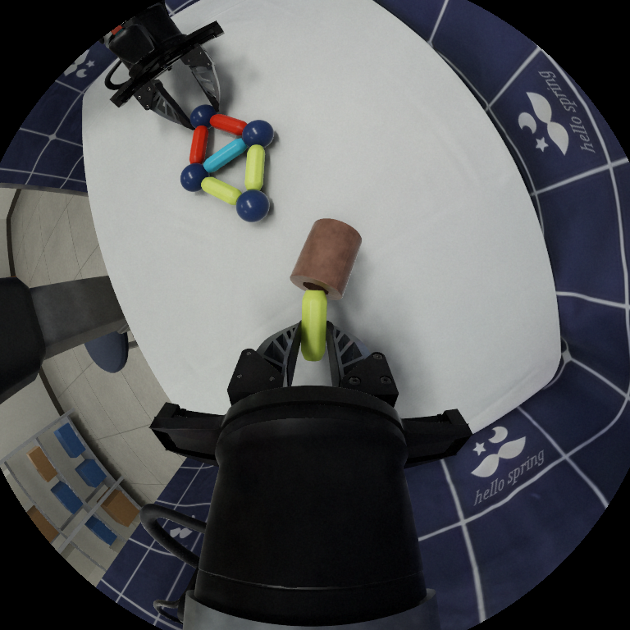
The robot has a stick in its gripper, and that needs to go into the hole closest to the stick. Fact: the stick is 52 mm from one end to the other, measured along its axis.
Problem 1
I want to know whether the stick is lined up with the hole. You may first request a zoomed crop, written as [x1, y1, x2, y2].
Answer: [230, 250, 350, 370]
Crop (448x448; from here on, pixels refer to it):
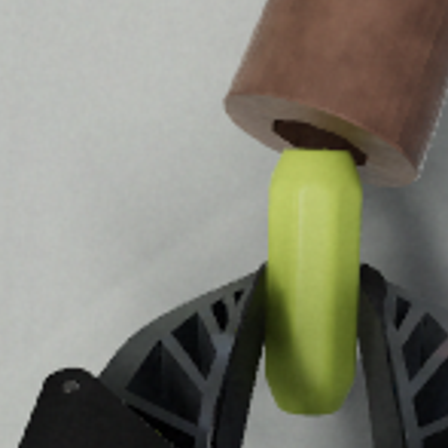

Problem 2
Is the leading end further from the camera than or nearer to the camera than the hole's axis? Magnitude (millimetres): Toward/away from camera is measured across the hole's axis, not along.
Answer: Unclear from this view: probably between 6.0 mm nearer and 4.0 mm further. I'd look again from closer, or from another side.

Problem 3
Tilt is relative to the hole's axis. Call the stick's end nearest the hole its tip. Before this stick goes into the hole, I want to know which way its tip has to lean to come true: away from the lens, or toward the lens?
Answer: Away from the lens

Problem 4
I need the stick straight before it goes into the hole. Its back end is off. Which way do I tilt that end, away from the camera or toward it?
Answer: Toward the camera.

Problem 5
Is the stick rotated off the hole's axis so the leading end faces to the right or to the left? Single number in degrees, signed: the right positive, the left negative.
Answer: -20

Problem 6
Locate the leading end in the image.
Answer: (317, 149)

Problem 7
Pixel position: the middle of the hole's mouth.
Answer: (319, 143)

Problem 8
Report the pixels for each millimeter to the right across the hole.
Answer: 4.9

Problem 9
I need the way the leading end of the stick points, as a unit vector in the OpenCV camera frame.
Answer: [0.03, -0.99, -0.11]

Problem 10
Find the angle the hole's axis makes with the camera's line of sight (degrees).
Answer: 74°

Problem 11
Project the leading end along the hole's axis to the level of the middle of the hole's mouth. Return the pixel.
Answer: (321, 137)

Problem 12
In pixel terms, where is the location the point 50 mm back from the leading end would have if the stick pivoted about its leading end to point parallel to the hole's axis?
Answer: (223, 390)

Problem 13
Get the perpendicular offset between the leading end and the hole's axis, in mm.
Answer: 4.5 mm
